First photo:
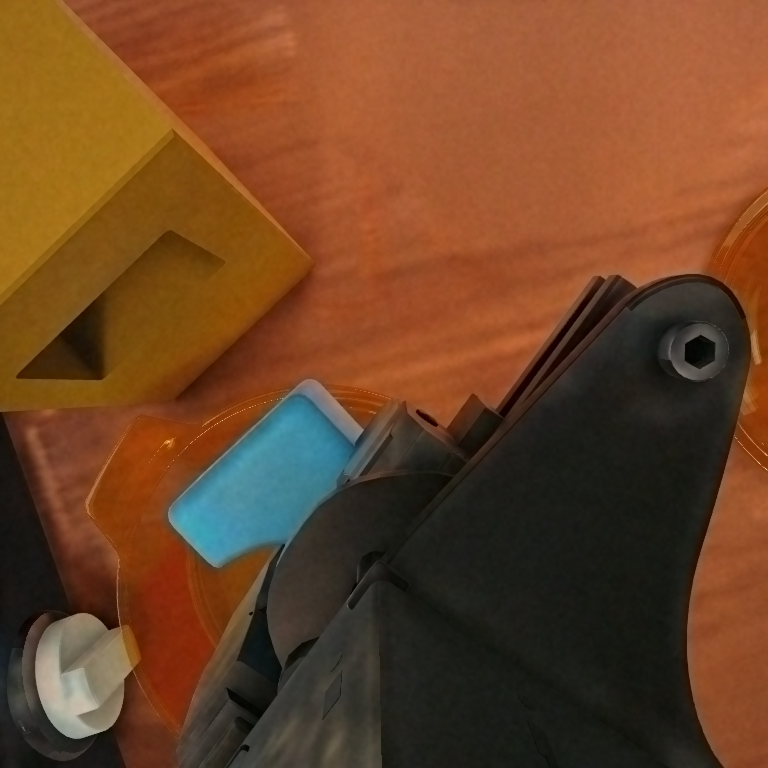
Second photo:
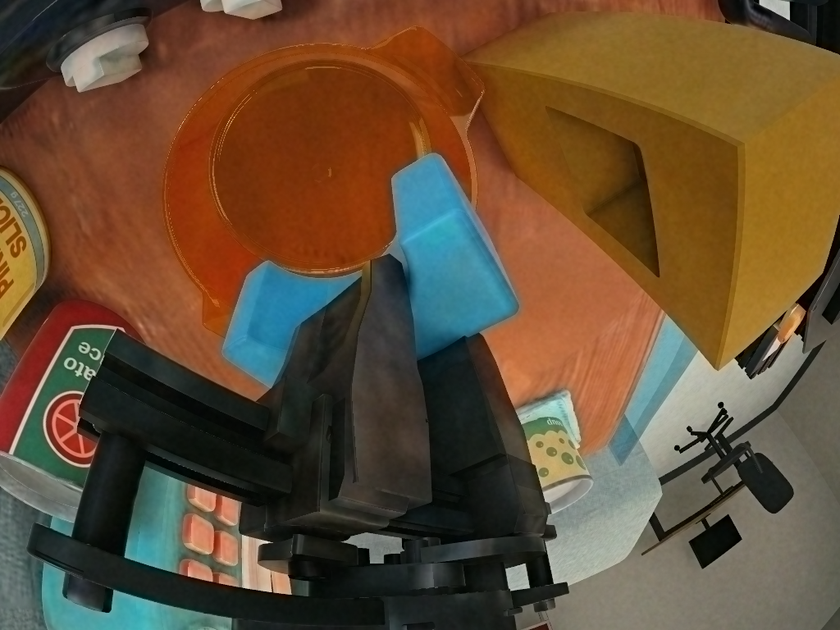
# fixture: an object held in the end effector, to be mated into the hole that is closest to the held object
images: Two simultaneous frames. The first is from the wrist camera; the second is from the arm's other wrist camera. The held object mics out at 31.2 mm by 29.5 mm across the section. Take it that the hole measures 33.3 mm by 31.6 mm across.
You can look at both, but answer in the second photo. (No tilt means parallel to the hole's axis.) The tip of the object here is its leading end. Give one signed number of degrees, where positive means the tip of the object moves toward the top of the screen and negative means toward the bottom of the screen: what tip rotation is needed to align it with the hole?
5

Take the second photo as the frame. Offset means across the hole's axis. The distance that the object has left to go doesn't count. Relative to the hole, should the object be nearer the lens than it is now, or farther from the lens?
Nearer

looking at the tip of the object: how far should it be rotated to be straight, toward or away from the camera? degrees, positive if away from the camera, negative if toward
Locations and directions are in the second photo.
+6°

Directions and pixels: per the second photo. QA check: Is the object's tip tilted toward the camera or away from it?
The tip is tilted 6° toward the camera.

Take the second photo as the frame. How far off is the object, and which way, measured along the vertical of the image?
7 mm toward the top

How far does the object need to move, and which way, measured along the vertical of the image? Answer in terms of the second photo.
7 mm toward the bottom

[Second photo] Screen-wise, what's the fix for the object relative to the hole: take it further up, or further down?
Take it further down on the screen.
